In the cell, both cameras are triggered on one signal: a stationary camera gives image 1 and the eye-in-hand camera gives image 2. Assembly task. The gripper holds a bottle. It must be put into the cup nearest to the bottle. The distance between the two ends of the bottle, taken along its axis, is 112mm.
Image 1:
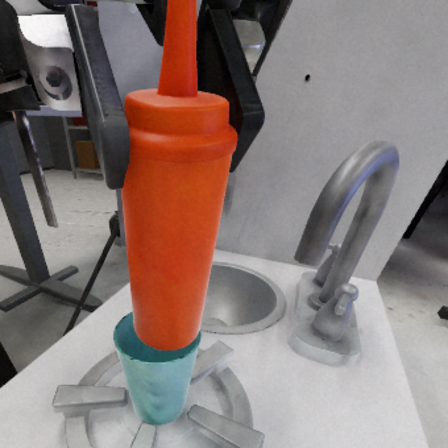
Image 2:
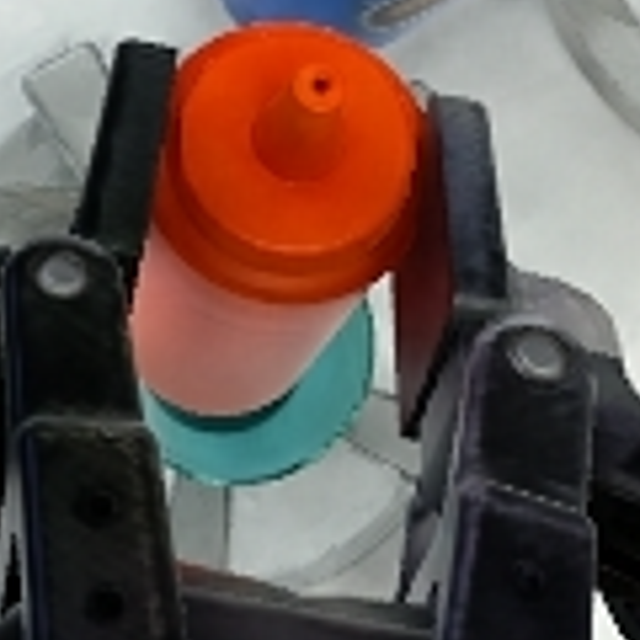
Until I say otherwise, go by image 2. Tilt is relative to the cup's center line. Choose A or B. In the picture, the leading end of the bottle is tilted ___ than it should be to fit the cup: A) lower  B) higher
A

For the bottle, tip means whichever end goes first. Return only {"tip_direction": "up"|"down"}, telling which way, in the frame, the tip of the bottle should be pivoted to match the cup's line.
{"tip_direction": "up"}

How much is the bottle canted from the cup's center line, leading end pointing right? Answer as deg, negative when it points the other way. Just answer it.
-4

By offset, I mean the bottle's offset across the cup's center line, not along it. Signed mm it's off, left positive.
3.3 mm

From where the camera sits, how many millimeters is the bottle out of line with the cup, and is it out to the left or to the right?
3.3 mm, to the left

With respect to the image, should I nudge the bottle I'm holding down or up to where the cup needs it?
down

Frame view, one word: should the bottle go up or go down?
down
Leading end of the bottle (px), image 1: (167,324)
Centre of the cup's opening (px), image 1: (157,331)
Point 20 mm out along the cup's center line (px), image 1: (157,301)
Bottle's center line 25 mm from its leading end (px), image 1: (168,289)
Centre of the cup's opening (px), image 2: (234,343)
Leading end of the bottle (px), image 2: (216,313)
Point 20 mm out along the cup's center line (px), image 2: (240,339)
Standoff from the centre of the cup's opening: 7.3 mm
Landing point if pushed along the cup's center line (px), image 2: (215,315)
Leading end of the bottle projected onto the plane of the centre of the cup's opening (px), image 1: (166,334)
